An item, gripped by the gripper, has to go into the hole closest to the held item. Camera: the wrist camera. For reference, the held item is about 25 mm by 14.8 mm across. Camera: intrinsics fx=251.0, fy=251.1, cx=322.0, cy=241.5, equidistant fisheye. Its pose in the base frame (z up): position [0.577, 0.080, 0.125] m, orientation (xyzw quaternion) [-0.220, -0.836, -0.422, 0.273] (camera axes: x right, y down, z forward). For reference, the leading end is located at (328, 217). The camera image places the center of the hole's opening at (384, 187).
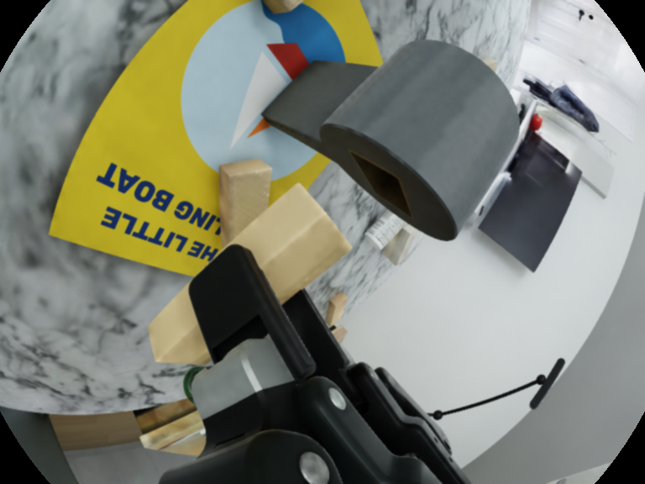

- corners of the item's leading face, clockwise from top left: (297, 180), (326, 212), (353, 248), (329, 220)
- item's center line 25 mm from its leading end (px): (266, 269)
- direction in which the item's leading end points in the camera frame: [0.77, -0.64, -0.06]
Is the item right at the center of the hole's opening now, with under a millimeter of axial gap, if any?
no
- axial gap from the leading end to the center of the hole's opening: 19.6 mm
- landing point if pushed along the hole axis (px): (368, 168)
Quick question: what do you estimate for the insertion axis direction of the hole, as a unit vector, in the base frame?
[-0.92, -0.40, 0.00]
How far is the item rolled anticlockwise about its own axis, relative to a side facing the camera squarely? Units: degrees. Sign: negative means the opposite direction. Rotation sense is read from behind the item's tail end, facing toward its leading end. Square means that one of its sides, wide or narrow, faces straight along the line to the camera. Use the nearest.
35
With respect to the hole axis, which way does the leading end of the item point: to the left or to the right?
right
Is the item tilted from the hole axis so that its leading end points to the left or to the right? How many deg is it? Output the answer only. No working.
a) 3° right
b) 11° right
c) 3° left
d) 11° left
b
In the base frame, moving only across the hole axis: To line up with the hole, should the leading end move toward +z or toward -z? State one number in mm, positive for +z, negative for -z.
3.7
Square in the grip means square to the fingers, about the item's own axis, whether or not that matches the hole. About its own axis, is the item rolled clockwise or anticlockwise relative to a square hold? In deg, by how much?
2° anticlockwise
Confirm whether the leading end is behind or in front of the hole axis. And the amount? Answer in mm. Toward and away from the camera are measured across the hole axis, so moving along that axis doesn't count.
5.8 mm in front
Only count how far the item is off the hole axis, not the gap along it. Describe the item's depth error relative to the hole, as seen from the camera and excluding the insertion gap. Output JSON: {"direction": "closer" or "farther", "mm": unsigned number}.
{"direction": "closer", "mm": 5.8}
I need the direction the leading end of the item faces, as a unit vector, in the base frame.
[-0.95, -0.29, 0.15]
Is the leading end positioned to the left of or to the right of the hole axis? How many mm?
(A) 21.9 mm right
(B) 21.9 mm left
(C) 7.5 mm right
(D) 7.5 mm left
D
